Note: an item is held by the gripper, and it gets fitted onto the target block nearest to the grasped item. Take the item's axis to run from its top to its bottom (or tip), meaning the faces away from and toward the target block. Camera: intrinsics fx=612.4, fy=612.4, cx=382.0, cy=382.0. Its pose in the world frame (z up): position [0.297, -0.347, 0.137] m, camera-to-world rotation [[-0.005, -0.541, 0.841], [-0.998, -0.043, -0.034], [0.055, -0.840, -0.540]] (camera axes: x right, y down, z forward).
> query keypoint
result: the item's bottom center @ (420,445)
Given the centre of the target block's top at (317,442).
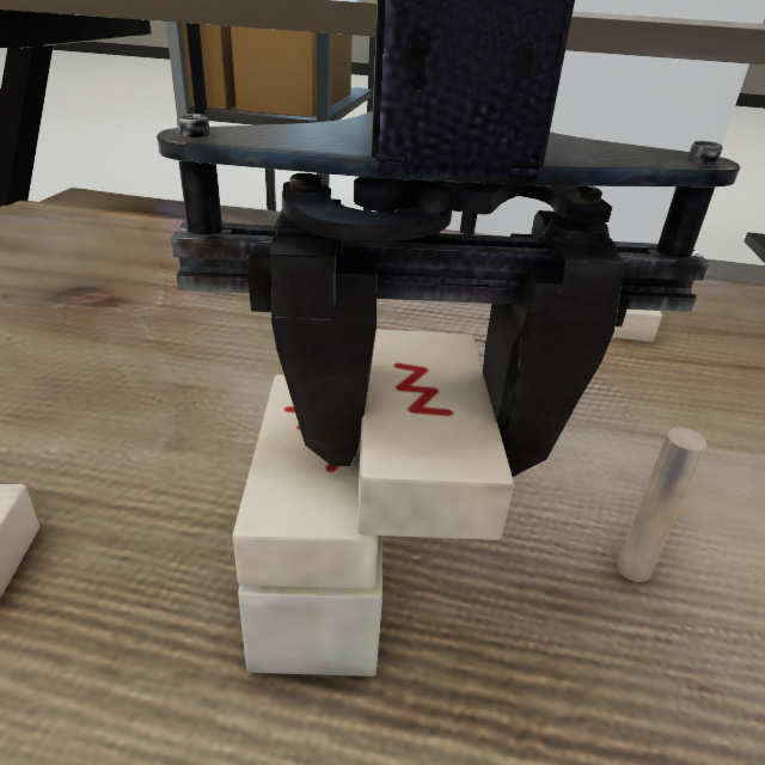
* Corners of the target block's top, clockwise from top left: (274,372), (379,377), (379,541), (229,536)
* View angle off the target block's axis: 52°
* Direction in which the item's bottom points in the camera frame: [-0.06, 0.84, 0.53]
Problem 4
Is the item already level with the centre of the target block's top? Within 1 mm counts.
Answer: Yes
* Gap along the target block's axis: 1 mm
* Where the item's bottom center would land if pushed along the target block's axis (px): (420,447)
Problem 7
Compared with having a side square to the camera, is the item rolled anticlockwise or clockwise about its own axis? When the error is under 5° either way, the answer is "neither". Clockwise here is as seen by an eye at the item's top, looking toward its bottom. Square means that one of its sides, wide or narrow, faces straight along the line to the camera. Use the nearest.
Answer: Anticlockwise
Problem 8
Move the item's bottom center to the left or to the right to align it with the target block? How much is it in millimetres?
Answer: Left, 24 mm
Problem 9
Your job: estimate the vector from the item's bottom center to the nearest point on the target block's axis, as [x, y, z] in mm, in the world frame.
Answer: [0.3, 24.4, 0.0]
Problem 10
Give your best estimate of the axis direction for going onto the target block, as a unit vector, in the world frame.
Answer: [0.00, 0.00, -1.00]
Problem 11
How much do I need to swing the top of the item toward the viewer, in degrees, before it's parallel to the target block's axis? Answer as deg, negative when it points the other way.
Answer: +1
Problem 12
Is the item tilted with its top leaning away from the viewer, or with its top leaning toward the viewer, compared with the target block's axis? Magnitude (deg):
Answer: Away, 1°
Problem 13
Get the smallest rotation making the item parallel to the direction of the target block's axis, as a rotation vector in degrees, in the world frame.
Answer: [0, -1, 0]
